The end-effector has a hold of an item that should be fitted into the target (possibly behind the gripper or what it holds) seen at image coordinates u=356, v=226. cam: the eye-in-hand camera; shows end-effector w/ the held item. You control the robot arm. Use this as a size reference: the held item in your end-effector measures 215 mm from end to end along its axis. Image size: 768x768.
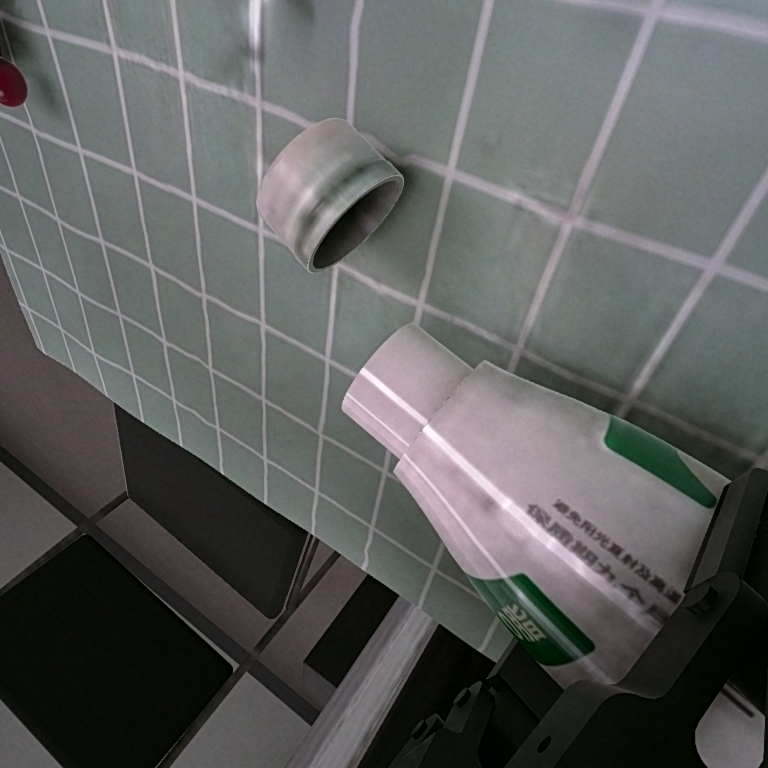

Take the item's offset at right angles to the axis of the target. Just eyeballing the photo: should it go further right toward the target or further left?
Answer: It should go further right.
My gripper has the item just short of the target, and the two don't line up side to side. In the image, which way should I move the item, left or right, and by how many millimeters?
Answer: Right, 21.8 mm
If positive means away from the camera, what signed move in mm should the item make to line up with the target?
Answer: +12.4 mm
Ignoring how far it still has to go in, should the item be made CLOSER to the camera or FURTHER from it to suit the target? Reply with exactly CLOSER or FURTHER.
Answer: FURTHER
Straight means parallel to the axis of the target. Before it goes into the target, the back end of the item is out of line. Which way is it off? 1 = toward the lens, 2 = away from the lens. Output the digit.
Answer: 1
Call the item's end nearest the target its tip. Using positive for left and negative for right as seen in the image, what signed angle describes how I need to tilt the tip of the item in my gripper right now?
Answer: -9°
